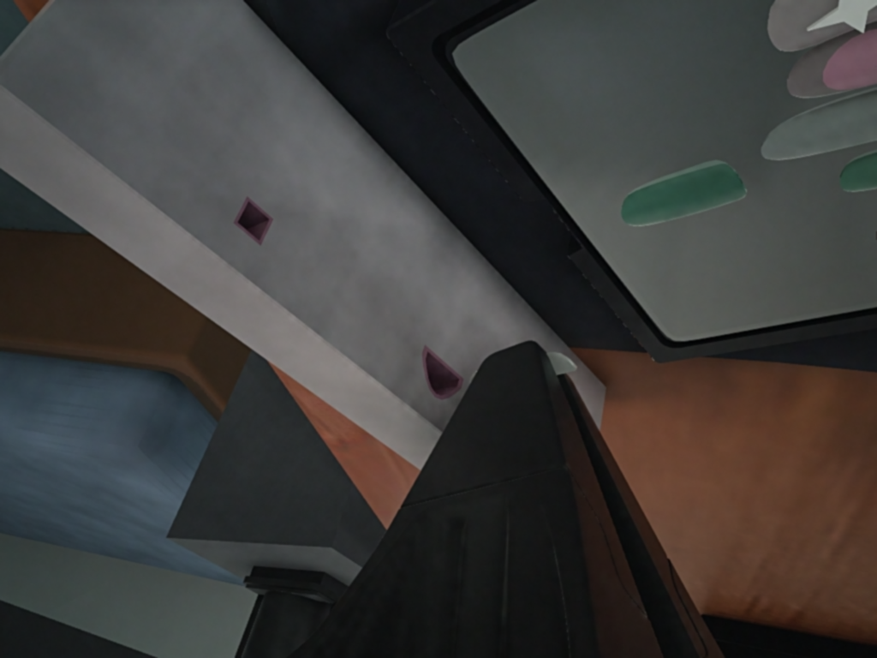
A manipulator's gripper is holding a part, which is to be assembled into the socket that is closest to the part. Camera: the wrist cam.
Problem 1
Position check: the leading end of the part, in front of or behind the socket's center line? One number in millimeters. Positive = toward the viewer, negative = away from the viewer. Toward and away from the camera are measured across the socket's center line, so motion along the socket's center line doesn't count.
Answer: 0.0
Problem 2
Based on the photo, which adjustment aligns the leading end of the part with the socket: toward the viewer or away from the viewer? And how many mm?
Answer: 0.0 mm
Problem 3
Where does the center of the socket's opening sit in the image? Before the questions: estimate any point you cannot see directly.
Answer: [439, 379]
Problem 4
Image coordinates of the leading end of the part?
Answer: [471, 383]
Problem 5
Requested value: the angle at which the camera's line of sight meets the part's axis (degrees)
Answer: 53.1°
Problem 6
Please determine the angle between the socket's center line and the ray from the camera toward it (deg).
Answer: 50.8°
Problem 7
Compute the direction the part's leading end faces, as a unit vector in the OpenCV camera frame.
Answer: [-0.76, 0.19, 0.62]
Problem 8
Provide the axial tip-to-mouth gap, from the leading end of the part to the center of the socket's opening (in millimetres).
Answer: 7.4 mm
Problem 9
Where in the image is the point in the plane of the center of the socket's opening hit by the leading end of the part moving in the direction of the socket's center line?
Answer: [441, 388]
